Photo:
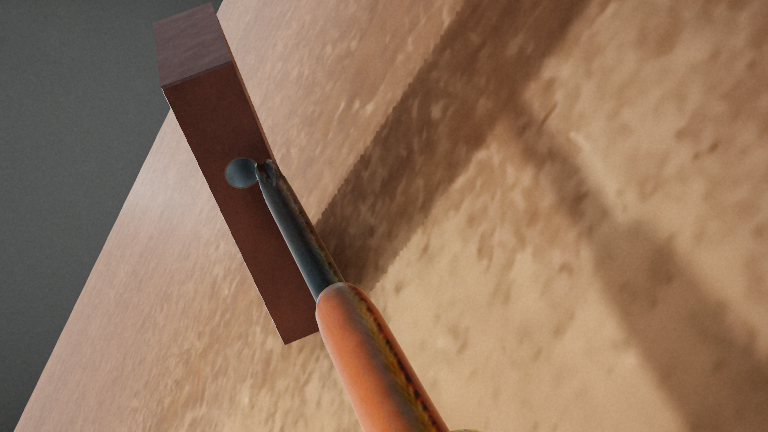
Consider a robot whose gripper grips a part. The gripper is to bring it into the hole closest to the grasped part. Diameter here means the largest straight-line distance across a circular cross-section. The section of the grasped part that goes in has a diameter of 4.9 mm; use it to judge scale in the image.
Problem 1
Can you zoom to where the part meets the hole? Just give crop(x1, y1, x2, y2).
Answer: crop(170, 100, 350, 280)
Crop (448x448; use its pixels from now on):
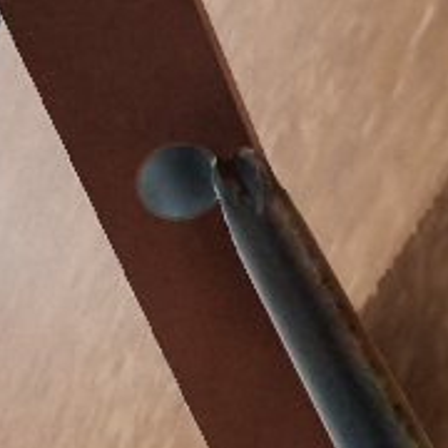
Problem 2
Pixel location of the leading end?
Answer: [233, 164]
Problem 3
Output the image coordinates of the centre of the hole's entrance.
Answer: [180, 181]
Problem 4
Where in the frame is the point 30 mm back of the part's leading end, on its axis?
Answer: [371, 423]
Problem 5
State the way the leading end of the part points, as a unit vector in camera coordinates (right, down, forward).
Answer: [-0.38, -0.54, 0.75]
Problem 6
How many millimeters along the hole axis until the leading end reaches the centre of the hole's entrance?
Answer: 2.1 mm
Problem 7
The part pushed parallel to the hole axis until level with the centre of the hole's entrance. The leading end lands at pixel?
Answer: [229, 151]
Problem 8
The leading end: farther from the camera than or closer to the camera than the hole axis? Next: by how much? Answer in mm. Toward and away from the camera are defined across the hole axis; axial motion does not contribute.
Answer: closer, 1.2 mm
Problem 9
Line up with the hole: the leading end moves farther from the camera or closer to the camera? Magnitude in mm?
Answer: farther, 1.2 mm
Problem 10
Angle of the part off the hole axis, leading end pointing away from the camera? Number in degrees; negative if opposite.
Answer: -5
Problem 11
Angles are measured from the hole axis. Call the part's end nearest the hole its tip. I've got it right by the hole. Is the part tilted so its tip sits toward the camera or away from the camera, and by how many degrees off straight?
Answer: Tip toward the camera, 5°
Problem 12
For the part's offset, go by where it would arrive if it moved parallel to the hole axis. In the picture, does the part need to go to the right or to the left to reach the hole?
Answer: It needs to go to the left.
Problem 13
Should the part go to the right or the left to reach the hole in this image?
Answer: The left
